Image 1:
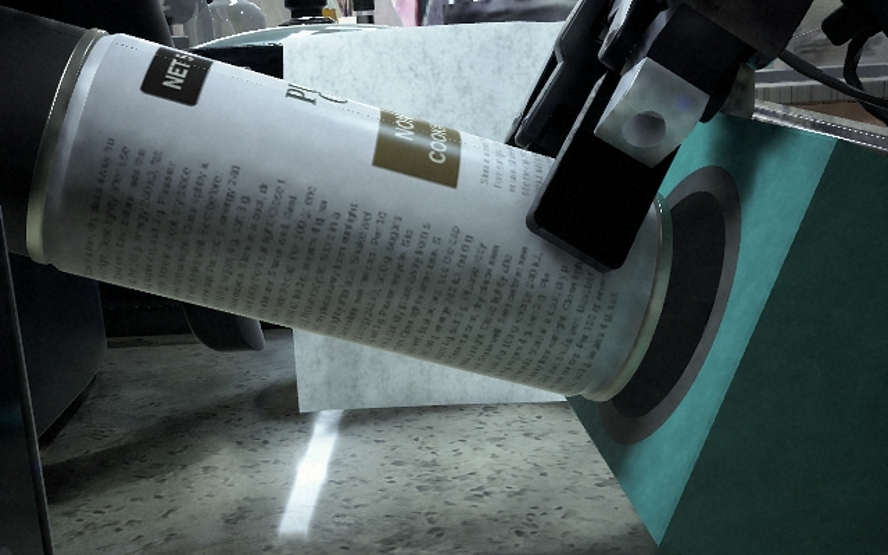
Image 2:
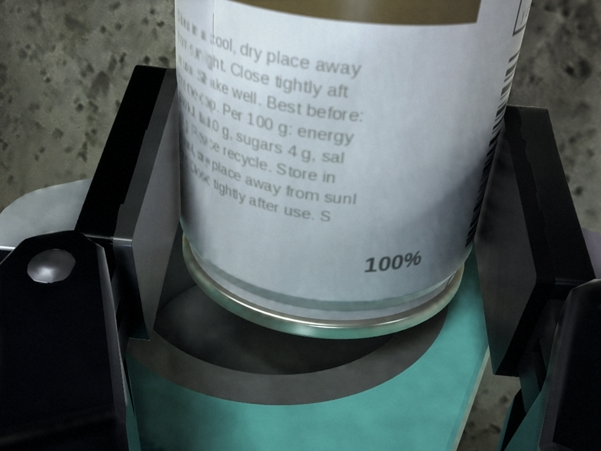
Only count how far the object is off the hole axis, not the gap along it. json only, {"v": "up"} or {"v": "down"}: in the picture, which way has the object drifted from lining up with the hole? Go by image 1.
{"v": "down"}
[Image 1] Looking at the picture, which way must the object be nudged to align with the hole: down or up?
Up
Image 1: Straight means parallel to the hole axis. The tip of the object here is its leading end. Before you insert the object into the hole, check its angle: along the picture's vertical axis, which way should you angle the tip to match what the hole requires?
Down
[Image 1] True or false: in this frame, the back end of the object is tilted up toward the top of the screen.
False
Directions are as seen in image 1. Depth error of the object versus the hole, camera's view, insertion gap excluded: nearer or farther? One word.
farther
